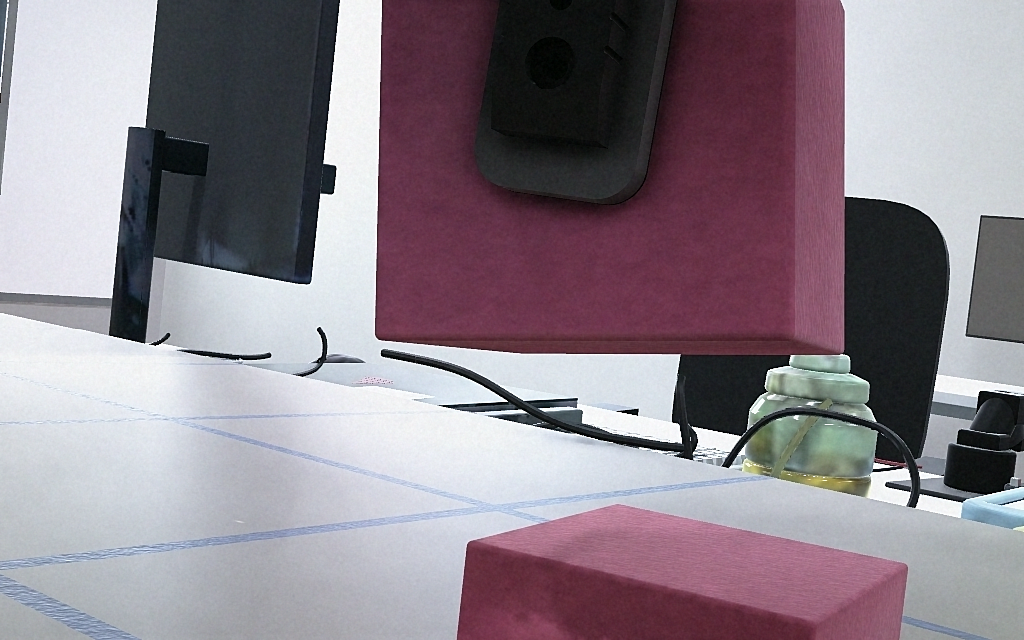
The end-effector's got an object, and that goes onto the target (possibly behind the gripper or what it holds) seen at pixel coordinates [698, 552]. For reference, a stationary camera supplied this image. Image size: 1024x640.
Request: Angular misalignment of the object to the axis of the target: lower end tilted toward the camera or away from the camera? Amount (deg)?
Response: Toward, 5.0°
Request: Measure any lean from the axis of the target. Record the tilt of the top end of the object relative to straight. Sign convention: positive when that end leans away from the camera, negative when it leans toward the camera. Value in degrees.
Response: 5.0°
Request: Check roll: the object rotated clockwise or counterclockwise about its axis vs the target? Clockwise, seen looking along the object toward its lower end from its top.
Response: Counterclockwise
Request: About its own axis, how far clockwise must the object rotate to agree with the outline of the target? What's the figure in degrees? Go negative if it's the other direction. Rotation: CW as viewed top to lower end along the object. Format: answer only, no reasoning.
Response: 9.4
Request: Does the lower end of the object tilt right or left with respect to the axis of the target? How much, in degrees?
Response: Right, 6.0°
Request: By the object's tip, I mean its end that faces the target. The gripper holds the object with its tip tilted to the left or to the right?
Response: The tip is tilted to the right.
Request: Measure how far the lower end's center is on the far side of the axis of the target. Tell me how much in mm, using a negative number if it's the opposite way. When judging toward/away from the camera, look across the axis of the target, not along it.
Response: -28.4
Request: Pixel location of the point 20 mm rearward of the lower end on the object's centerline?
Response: (631, 216)
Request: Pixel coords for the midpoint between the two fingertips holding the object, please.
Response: (624, 204)
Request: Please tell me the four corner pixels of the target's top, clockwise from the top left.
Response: (462, 539), (615, 501), (912, 563), (816, 623)
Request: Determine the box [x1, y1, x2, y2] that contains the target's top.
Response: [462, 501, 912, 623]
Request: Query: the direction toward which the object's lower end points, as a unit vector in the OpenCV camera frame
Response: [-0.02, 1.00, -0.05]
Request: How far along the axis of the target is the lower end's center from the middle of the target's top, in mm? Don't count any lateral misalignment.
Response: 35.1 mm
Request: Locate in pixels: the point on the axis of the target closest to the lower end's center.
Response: (721, 349)
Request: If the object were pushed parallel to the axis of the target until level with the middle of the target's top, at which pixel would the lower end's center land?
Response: (603, 577)
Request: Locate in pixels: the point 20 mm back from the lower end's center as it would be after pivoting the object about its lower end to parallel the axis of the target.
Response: (644, 216)
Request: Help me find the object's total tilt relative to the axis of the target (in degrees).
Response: 7.8°
